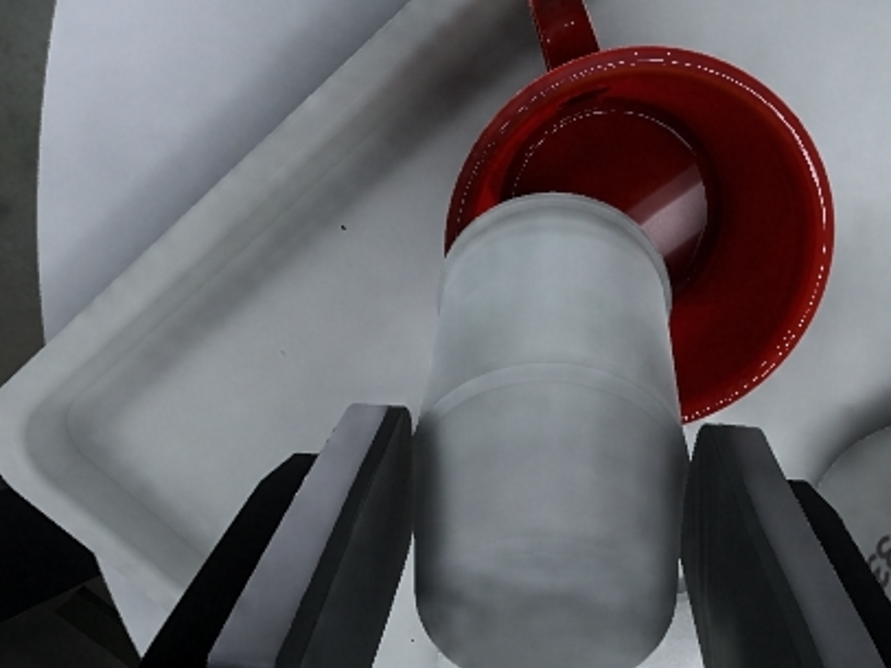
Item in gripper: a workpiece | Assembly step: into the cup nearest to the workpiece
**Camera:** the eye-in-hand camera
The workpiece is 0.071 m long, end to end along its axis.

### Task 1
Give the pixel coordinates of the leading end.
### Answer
(553, 304)
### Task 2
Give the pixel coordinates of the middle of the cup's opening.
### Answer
(640, 262)
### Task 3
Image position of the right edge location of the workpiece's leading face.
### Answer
(669, 304)
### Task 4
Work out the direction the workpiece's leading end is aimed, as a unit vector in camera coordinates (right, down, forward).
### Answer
[0.02, -0.56, 0.83]
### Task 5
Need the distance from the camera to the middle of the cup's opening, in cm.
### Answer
15.0 cm
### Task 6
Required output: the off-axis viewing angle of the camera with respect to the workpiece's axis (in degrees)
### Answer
29
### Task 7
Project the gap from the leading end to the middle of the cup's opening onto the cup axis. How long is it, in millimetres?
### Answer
Unclear from nearly end-on: roughly 13 to 29 mm. A look from the side would settle it.
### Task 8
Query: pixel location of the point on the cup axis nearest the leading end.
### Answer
(657, 288)
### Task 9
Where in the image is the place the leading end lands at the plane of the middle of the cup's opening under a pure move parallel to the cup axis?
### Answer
(553, 275)
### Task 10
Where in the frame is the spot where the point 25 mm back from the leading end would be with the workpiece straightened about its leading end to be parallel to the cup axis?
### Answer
(553, 343)
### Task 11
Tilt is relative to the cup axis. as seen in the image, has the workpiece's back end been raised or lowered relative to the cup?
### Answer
it's been lowered.
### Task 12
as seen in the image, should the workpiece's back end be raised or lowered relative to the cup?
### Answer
it should be raised.
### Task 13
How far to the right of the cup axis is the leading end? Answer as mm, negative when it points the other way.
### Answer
-20.3
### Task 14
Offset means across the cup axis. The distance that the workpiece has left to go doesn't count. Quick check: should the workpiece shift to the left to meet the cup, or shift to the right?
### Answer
It should shift to the right.
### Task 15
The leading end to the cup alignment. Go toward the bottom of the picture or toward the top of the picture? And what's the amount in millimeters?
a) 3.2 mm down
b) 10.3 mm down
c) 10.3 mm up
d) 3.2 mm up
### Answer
d
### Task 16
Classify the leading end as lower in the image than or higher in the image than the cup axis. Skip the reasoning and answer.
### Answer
Lower
